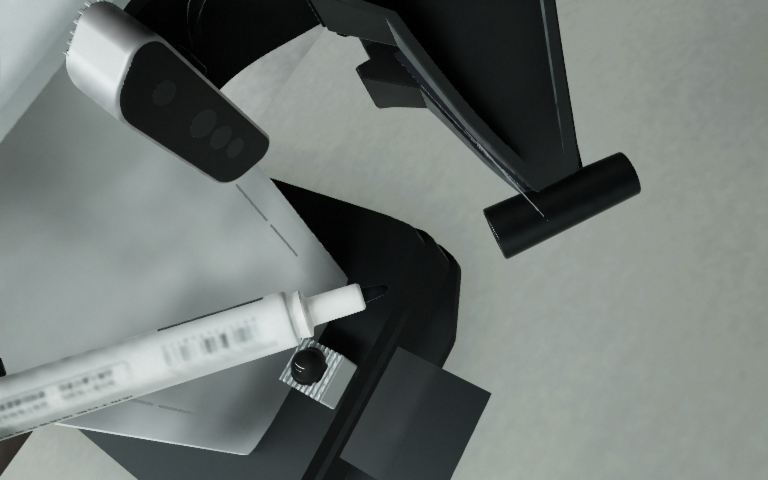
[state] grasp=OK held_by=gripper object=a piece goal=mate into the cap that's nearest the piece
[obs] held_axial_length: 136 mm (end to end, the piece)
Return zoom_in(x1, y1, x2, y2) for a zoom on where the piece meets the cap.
zoom_in(240, 130, 520, 410)
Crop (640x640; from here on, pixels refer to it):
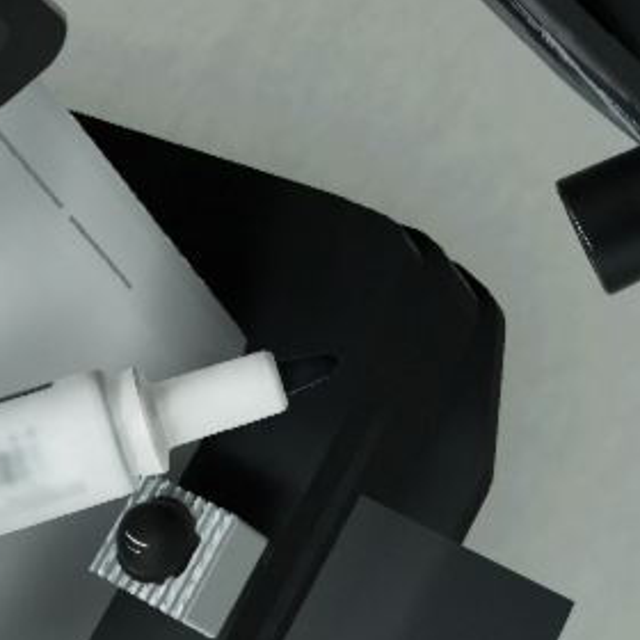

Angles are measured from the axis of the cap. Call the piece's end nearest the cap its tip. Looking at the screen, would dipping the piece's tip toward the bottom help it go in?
No

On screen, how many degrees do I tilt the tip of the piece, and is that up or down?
8°, up

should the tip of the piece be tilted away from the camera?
no

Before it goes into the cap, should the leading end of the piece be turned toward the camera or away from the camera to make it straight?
toward
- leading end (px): (339, 360)
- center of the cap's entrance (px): (580, 239)
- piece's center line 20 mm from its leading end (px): (173, 411)
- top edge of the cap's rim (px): (558, 192)
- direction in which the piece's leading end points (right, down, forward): [0.95, -0.29, 0.07]
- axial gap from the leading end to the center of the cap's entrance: 31 mm
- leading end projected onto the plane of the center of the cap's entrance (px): (583, 246)
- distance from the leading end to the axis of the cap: 2 mm
